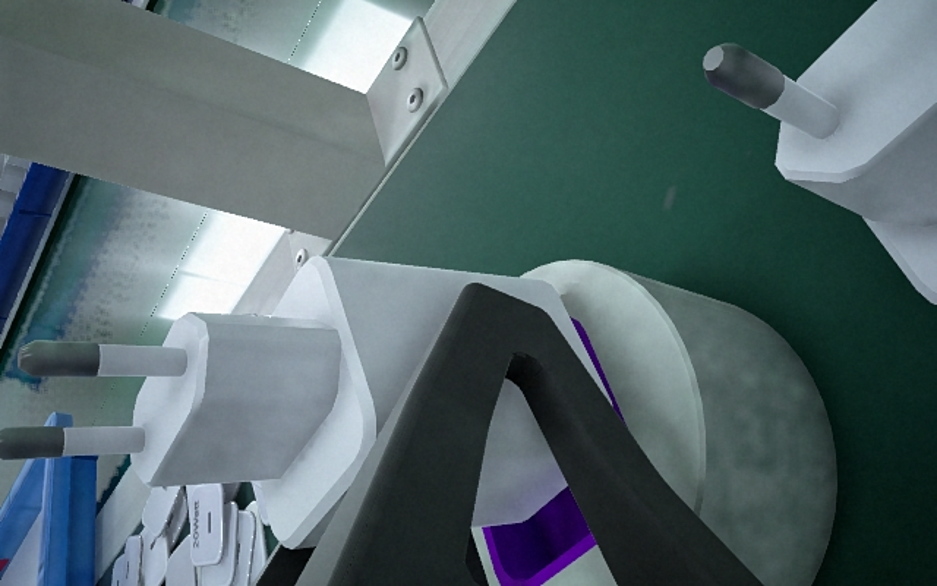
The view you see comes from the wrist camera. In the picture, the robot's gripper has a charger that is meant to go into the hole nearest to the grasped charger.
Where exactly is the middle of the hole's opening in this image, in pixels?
(539, 454)
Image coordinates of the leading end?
(530, 401)
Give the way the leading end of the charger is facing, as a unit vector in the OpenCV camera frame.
[0.80, 0.07, 0.60]
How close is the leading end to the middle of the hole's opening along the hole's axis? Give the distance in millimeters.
4.9 mm
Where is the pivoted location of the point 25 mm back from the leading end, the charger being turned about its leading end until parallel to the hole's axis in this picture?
(408, 380)
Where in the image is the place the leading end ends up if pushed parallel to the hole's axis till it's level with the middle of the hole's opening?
(551, 404)
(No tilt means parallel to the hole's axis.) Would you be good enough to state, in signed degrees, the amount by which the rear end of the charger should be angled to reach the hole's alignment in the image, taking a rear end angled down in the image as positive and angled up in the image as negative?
-7°
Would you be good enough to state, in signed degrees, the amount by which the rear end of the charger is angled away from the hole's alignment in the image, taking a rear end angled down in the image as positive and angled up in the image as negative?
+7°
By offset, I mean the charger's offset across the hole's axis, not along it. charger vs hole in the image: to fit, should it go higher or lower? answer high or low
low
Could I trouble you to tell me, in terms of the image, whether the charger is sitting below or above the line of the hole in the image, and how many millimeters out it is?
Above, 8.7 mm
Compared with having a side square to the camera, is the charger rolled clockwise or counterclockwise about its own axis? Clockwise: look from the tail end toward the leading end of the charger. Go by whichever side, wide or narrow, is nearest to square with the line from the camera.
Counterclockwise
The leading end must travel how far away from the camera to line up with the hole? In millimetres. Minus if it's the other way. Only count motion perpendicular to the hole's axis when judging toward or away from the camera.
1.5
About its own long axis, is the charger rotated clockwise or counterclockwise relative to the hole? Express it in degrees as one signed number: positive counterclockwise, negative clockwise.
-1
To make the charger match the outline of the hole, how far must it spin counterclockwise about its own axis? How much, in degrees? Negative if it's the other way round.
1
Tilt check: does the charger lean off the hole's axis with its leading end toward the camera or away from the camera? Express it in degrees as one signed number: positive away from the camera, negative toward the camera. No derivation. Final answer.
1
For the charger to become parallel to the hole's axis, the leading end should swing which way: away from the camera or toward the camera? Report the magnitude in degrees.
1 degree toward
